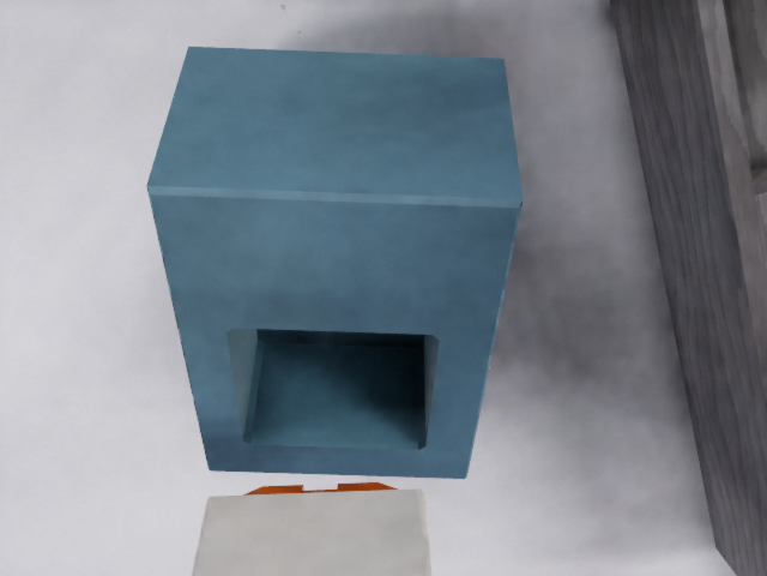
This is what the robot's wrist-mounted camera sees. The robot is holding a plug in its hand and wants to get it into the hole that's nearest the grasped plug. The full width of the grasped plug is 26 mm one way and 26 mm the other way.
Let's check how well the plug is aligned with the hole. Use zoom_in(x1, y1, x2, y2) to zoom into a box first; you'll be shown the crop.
zoom_in(140, 156, 560, 576)
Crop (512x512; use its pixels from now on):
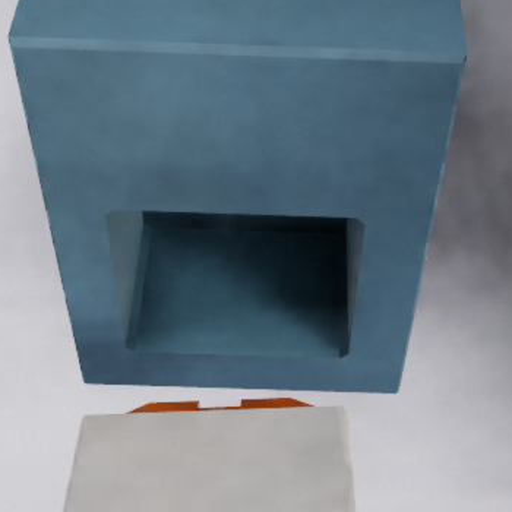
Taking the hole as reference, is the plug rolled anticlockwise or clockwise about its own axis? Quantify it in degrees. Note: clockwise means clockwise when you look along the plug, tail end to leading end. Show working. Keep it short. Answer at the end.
Across its leading end, its midline runs from (125, 453) to (324, 446)
Matched to the hole, that would run from (124, 449) to (324, 451)
So it's rolled about 4° anticlockwise
Final answer: Anticlockwise, 4°
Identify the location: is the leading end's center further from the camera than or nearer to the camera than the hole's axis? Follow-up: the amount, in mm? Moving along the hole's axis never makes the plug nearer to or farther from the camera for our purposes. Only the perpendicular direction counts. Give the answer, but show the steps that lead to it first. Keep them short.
Leading end at (225, 450), hole at (236, 290)
Gap along the axis ≈ 15.1 mm
Pushed straight in, it lands at (233, 332)
Its miss has a component of 41.9 px further from the camera
Scale that way ≈ 4.95 px/mm
Offset = 41.9 / 4.95 = 8.5 mm
Final answer: Further, 8.5 mm
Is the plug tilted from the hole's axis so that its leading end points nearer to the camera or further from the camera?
Further
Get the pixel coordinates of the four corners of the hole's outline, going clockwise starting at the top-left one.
(103, 209), (366, 218), (348, 358), (126, 351)
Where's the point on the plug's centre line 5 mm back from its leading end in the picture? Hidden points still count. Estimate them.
(223, 486)
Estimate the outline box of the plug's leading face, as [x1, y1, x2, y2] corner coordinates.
[116, 391, 326, 504]
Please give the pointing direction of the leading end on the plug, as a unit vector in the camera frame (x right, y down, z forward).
[-0.02, -0.52, 0.86]
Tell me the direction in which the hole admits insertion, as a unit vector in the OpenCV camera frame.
[0.02, -0.74, 0.67]
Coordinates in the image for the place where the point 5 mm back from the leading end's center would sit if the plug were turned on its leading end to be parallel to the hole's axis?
(222, 494)
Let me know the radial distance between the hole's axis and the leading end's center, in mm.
8.5 mm
